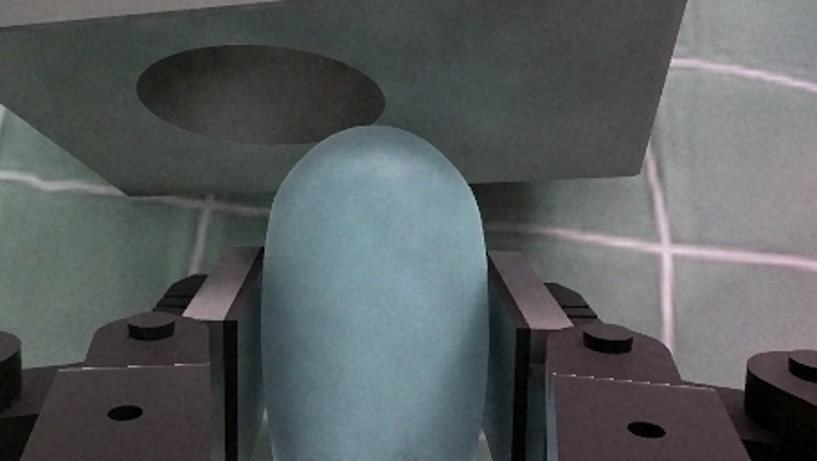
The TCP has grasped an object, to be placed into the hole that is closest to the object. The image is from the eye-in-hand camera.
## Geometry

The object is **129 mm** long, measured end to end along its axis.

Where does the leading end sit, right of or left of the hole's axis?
right

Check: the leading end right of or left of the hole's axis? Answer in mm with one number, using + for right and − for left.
+17.1

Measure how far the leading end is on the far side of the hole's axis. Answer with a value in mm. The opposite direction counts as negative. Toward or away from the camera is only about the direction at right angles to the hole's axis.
+2.1

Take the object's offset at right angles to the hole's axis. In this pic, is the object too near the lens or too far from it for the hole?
Too far

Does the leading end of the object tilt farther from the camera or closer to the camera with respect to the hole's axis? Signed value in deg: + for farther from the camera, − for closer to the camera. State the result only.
-0.6

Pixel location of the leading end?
(374, 131)

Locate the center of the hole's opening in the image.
(261, 101)

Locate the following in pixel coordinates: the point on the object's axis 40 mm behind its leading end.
(374, 409)

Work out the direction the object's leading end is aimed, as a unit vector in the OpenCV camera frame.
[0.02, -0.93, 0.36]

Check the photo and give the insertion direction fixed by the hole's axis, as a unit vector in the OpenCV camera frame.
[0.04, -0.93, 0.37]

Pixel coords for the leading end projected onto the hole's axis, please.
(260, 121)

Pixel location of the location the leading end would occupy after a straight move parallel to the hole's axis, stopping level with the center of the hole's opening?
(374, 111)

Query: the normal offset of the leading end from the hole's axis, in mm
17.2 mm
